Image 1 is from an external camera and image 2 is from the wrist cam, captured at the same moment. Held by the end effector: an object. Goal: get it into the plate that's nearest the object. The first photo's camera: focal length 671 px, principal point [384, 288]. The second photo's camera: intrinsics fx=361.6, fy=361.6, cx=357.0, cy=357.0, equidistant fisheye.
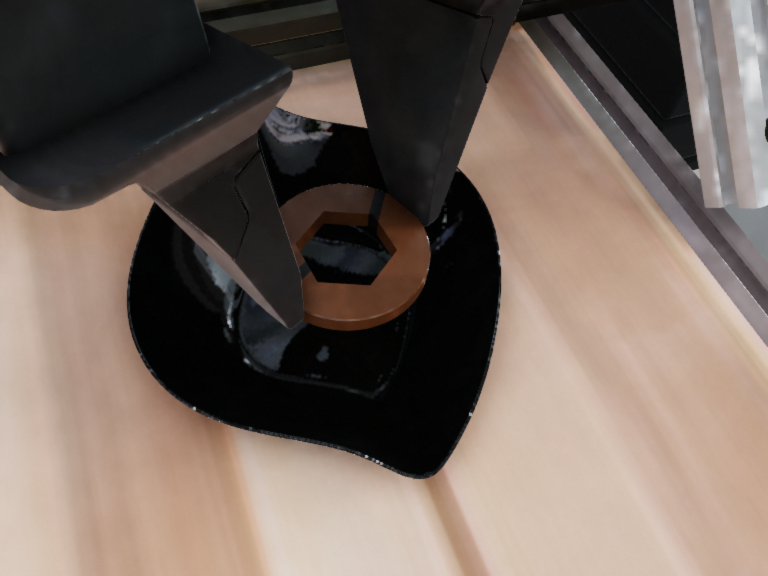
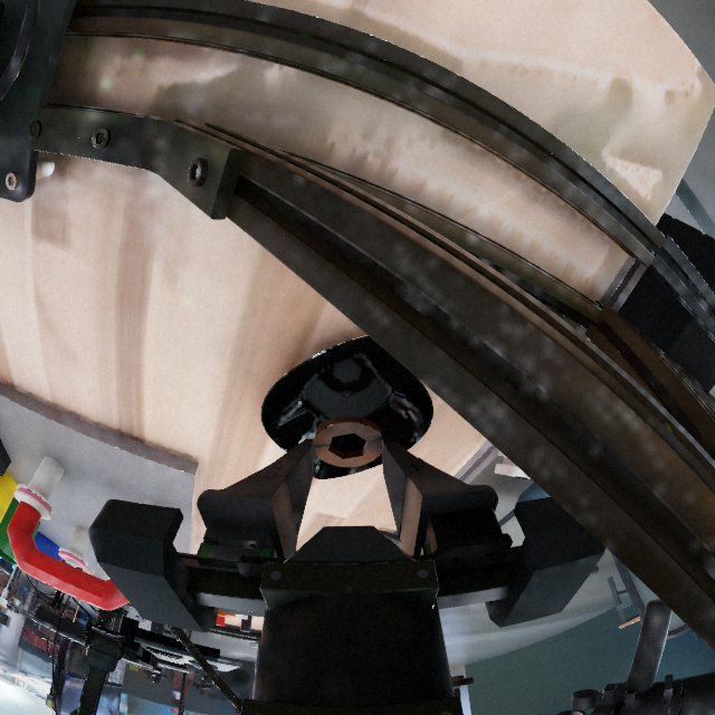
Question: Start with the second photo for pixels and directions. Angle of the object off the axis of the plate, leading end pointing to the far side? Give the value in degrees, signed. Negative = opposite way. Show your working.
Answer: Leading end at [348, 439]
10 mm back along its center line: [348, 454]
If it were straight, that would be at [348, 454]
The difference has a component of 0.0 px to the far side
At about 1.21 px/mm, that's 0.0 / 1.21 = 0.0 mm
Its rear end leans asin(0.0 / 10) = 0° that way
Final answer: 0
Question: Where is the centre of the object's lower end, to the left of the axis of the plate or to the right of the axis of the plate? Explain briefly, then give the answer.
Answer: Leading end at [348, 439], plate at [346, 420]
Gap along the axis ≈ 6.6 mm
Pushed straight in, it lands at [348, 430]
Its miss has a component of 1.2 px right
Scale that way ≈ 1.87 px/mm
Offset = 1.2 / 1.87 = 0.6 mm
Final answer: right
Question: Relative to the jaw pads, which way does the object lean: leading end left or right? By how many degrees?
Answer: Can't tell exactly from this view: somewhere between 10 degrees left and 19 degrees right. A closer look or another angle would help.
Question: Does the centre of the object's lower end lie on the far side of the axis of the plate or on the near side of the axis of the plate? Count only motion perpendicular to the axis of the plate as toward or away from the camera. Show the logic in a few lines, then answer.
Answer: The second photo: leading end at [348, 439], plate at [346, 420]
The first photo: leading end at [345, 259], plate at [320, 256]
Let g be the gap along the axis, d the offset away from the second photo's camera, and s the offset to the right in the second photo
s ≈ 0.6 mm
In the second photo it looks 10.2 mm out along the axis: 0.72 g + 0.7 d = 10.2
In the first photo it looks -0.7 mm out along the axis: 0.58 g - 0.62 d + 0.53 s = -0.7
Solving: g = 6.6 mm, d = 7.8 mm
Final answer: far side
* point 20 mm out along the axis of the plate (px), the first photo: [320, 201]
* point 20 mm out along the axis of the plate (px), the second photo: [347, 449]
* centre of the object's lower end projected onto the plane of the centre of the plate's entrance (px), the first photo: [345, 275]
